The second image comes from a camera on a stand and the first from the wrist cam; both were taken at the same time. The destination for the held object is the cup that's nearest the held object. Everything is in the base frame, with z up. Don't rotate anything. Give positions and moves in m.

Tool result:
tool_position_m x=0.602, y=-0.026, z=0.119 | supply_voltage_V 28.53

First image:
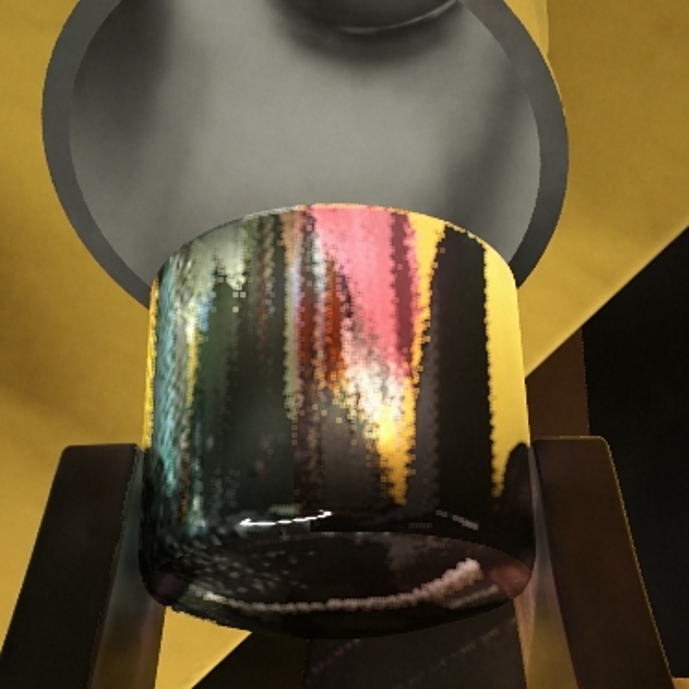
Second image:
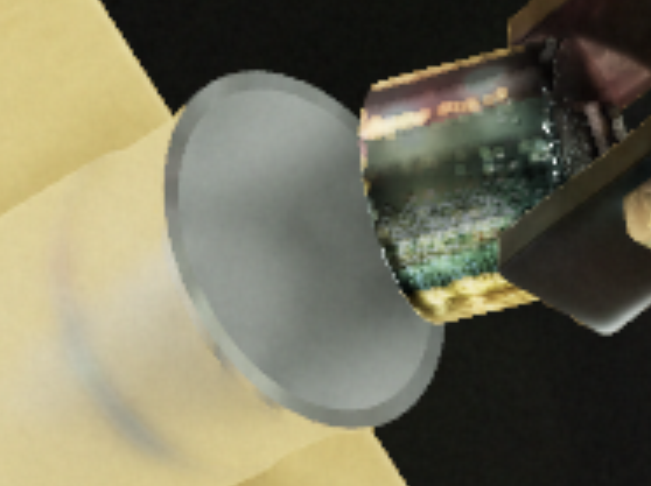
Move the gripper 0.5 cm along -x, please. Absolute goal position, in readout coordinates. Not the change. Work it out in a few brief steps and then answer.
Now at x=0.602, y=-0.026, z=0.119
Move by x=-0.005, y=0.000, z=0.000
x: 0.602 - 0.005 = 0.597
y: -0.026 + 0.000 = -0.026
z: 0.119 + 0.000 = 0.119
So: x=0.597, y=-0.026, z=0.119

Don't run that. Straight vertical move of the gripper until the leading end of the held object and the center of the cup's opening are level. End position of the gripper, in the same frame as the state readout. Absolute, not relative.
x=0.602, y=-0.026, z=0.103
